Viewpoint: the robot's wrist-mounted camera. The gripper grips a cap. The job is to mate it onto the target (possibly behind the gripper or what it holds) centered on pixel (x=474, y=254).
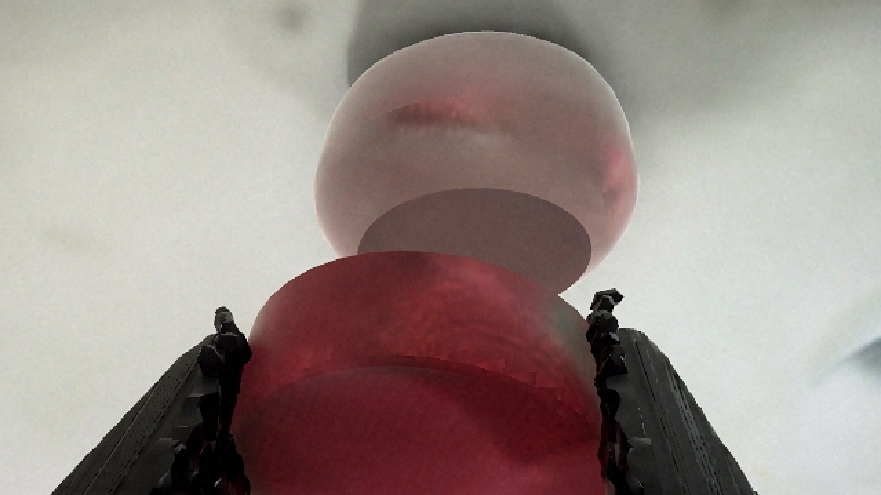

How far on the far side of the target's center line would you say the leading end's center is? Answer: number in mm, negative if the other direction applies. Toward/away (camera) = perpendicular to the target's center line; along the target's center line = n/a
-9.4
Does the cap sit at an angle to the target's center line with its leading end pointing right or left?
Right
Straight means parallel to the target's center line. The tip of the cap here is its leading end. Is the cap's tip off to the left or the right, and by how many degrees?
The right, 2°
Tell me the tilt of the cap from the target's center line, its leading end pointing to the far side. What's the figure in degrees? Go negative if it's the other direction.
-1
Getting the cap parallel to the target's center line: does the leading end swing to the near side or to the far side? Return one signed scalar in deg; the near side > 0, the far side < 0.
-1
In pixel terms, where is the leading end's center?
(425, 366)
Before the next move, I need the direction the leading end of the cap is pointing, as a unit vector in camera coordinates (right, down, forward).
[0.09, -0.62, 0.78]
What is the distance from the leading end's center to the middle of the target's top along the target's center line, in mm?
27.8 mm
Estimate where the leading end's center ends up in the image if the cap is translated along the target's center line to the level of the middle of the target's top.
(433, 191)
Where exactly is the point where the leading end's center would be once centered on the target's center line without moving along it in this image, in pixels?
(474, 433)
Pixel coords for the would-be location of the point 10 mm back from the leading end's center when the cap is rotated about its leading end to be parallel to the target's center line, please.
(422, 446)
